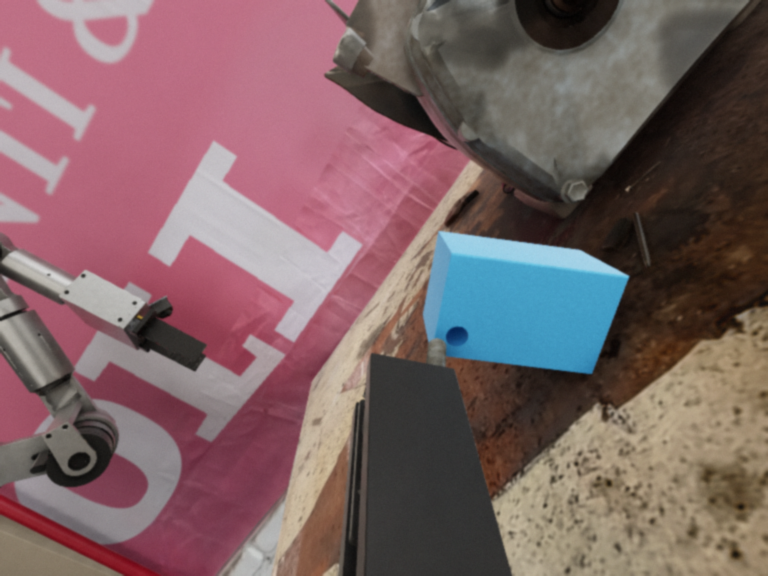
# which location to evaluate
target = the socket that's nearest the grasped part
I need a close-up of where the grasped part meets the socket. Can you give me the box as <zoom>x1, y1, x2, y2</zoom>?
<zoom>400, 310, 510, 420</zoom>
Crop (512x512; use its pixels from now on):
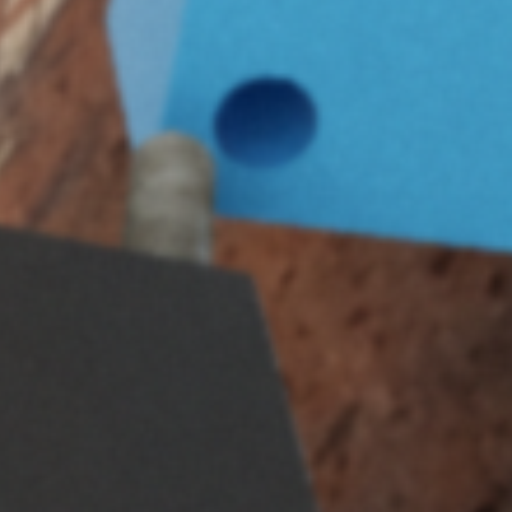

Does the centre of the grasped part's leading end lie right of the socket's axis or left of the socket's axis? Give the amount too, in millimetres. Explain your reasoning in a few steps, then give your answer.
Leading end at (173, 167), socket at (265, 123)
Gap along the axis ≈ 4.9 mm
Pushed straight in, it lands at (166, 142)
Its miss has a component of 100.0 px left
Scale that way ≈ 10.73 px/mm
Offset = 100.0 / 10.73 = 9.3 mm
=> 9.3 mm left

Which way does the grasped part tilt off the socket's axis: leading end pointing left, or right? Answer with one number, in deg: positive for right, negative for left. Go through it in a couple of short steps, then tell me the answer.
Leading end at (173, 167)
10 mm back along its center line: (167, 233)
If it were straight, that would be at (187, 225)
The difference has a component of 21.3 px left
At about 11.63 px/mm, that's 21.3 / 11.63 = 1.8 mm
Its rear end leans asin(1.8 / 10) = 10° that way, so its leading end points right
=> +10

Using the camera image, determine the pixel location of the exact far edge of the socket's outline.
(278, 167)

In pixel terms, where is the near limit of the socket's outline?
(252, 78)

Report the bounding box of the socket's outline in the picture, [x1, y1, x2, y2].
[213, 76, 318, 169]

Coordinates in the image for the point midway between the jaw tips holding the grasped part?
(8, 394)

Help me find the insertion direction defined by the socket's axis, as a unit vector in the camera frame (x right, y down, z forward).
[0.01, -0.35, 0.94]

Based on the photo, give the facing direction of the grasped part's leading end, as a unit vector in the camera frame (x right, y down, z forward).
[0.17, -0.43, 0.88]
